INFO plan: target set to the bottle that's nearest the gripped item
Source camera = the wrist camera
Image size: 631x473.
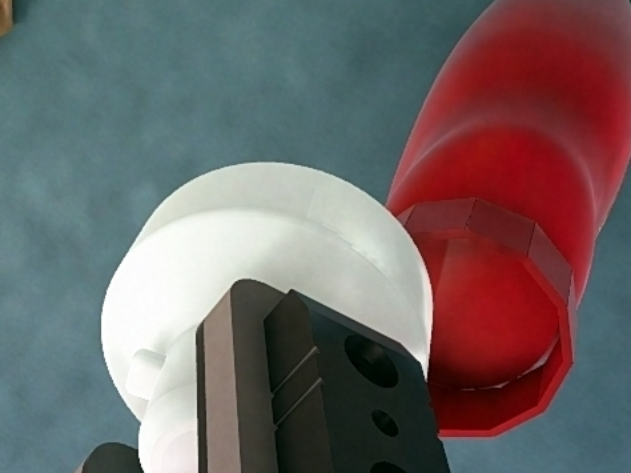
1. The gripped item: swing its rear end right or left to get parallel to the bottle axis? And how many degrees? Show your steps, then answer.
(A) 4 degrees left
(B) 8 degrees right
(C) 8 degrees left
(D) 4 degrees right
Leading end at [278, 300]
10 mm back along its center line: [264, 340]
If it were straight, that would be at [255, 334]
The difference has a component of 10.6 px right
At about 7.7 px/mm, that's 10.6 / 7.7 = 1.4 mm
Its rear end leans asin(1.4 / 10) = 8° that way, so its leading end points left
So: C
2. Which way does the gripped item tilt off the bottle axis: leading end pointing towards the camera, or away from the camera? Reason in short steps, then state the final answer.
Leading end at [278, 300]
10 mm back along its center line: [264, 340]
If it were straight, that would be at [255, 334]
The difference has a component of 2.7 px away from the camera
At about 6.45 px/mm, that's 2.7 / 6.45 = 0.4 mm
Its rear end leans asin(0.4 / 10) = 2° that way, so its leading end points towards the camera
So: Towards
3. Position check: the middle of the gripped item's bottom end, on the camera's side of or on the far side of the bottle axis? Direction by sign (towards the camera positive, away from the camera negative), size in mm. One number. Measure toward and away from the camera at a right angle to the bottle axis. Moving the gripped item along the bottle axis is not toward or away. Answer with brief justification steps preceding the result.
Leading end at [278, 300], bottle at [448, 339]
Gap along the axis ≈ 18.2 mm
Pushed straight on, it lands at [312, 248]
Its miss has a component of 24.8 px towards the camera
Scale that way ≈ 5.78 px/mm
Offset = 24.8 / 5.78 = 4.3 mm
So: 4.3
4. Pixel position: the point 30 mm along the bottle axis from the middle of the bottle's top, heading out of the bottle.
[413, 450]
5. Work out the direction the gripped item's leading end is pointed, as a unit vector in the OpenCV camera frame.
[0.23, -0.51, 0.83]
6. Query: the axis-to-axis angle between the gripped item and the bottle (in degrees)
8
